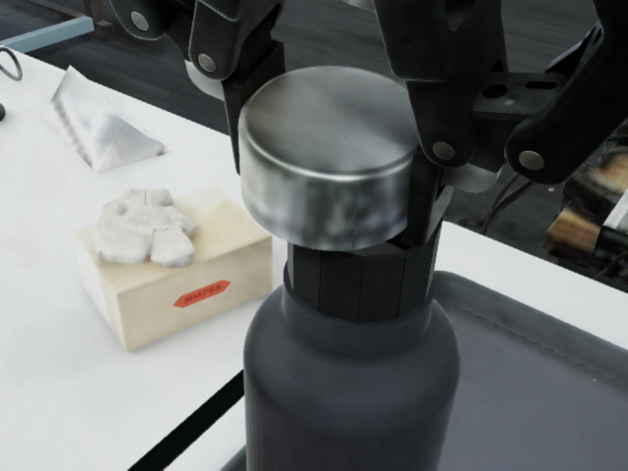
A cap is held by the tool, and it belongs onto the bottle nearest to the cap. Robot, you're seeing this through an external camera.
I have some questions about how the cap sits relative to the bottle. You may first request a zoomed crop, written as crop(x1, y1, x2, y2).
crop(130, 20, 480, 370)
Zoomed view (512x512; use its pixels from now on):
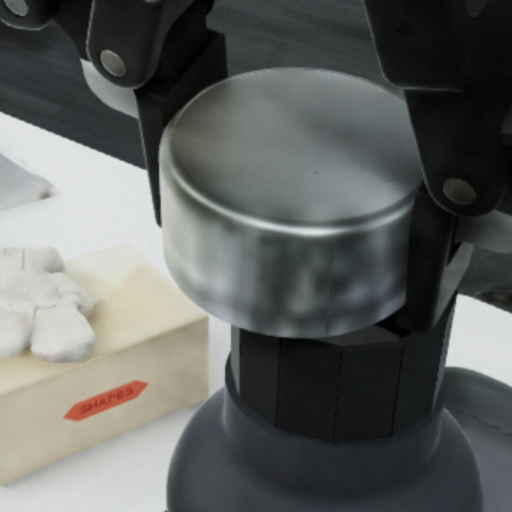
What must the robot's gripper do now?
Swing the cap's upper end 9 degrees away from the camera, pivoting on its bottom. Shift the cap 10.0 mm right and 1.1 mm away from the camera. Then slide it straight on.
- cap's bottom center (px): (295, 243)
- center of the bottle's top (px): (344, 282)
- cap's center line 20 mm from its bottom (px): (301, 157)
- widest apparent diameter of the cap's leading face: 265 px
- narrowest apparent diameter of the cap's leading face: 173 px
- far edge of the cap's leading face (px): (303, 164)
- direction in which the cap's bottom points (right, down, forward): [-0.04, 0.70, 0.71]
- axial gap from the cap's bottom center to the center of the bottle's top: 8.8 mm
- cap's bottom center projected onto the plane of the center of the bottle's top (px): (293, 282)
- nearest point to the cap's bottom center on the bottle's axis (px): (348, 244)
